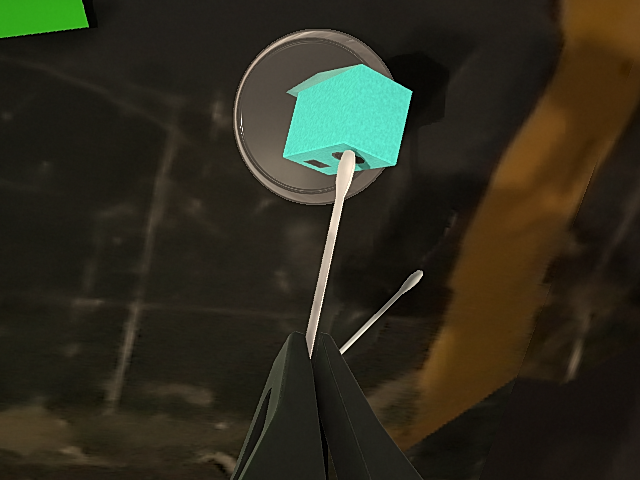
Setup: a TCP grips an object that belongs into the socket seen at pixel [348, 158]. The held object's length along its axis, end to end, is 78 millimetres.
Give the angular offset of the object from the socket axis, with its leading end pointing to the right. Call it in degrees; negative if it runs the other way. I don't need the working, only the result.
-1
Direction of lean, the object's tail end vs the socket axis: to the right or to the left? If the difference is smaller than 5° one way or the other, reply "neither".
neither
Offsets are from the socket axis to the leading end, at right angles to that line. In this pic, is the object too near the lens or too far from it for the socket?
Too near
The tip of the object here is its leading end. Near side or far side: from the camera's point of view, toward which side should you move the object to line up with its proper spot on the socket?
Far side
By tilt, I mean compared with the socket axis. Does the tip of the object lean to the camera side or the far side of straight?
It leans to the far side, by 16°.
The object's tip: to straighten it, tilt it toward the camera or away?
Toward, by 16°.
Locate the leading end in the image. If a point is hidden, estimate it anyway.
(350, 150)
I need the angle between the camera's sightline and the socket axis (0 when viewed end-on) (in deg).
74°
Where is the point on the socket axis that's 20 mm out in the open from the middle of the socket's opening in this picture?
(333, 219)
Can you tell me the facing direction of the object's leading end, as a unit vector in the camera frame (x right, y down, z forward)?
[0.20, -0.91, 0.37]
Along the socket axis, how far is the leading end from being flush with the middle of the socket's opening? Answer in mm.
0.1 mm
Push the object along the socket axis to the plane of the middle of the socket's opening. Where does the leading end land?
(350, 149)
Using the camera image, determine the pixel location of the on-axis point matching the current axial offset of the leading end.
(347, 158)
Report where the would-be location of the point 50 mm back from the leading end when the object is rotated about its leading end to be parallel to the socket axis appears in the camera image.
(310, 316)
